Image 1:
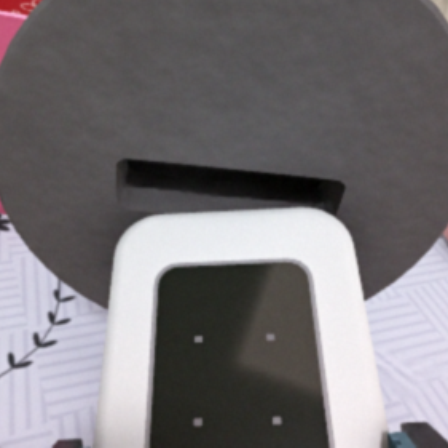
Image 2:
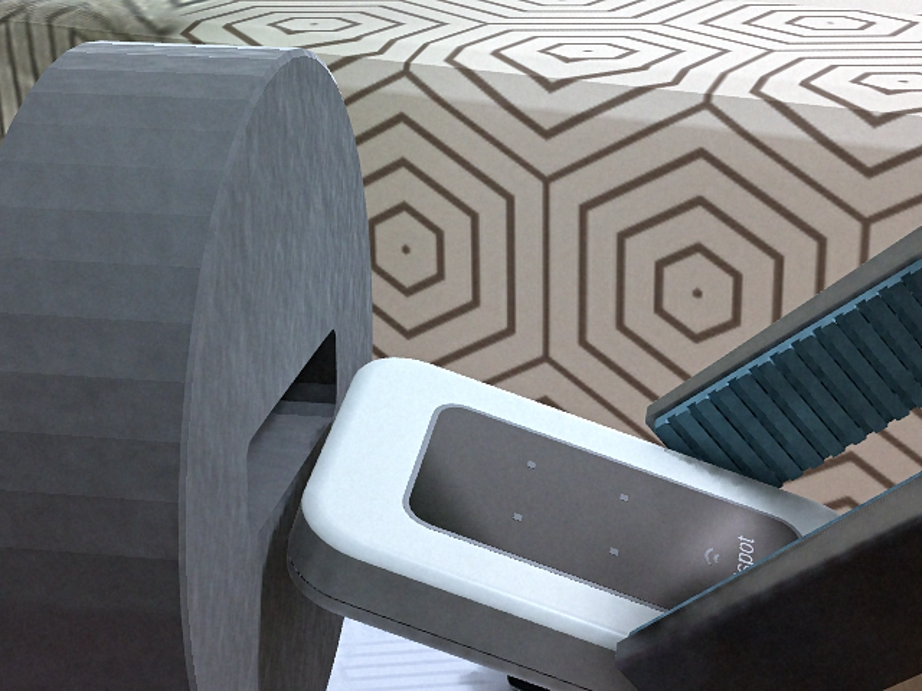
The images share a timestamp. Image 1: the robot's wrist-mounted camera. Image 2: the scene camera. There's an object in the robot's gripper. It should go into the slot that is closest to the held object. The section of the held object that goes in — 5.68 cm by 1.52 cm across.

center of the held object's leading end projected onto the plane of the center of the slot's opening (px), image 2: [298, 455]
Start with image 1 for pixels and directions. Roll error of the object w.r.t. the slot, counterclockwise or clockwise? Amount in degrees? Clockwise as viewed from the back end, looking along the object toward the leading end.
counterclockwise, 11.5°
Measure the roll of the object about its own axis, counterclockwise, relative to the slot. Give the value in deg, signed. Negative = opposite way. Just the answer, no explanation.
11.5
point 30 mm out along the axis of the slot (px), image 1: [232, 283]
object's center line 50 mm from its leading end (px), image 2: [612, 561]
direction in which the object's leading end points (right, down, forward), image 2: [-0.94, -0.34, 0.00]
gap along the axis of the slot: 3.6 mm
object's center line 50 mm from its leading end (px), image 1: [238, 434]
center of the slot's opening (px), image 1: [229, 195]
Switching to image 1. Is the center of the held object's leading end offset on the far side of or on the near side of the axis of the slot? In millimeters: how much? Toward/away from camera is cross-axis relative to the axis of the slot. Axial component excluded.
far side, 5.7 mm
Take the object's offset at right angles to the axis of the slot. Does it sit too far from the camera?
Yes.
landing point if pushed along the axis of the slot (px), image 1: [230, 212]
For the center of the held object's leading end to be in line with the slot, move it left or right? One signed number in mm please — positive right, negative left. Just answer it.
-0.3
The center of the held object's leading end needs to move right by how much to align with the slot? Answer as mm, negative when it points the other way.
-0.3
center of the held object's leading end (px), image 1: [231, 221]
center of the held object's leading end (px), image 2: [320, 457]
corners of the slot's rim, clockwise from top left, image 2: [335, 323], [337, 411], [249, 546], [245, 445]
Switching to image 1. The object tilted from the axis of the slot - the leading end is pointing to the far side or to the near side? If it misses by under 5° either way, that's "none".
near side
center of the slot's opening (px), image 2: [295, 426]
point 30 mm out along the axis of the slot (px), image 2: [480, 438]
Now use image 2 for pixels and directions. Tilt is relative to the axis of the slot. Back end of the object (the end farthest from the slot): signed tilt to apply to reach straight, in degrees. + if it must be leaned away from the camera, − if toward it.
-10.0°
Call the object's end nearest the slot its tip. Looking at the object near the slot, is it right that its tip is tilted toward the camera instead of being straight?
Yes
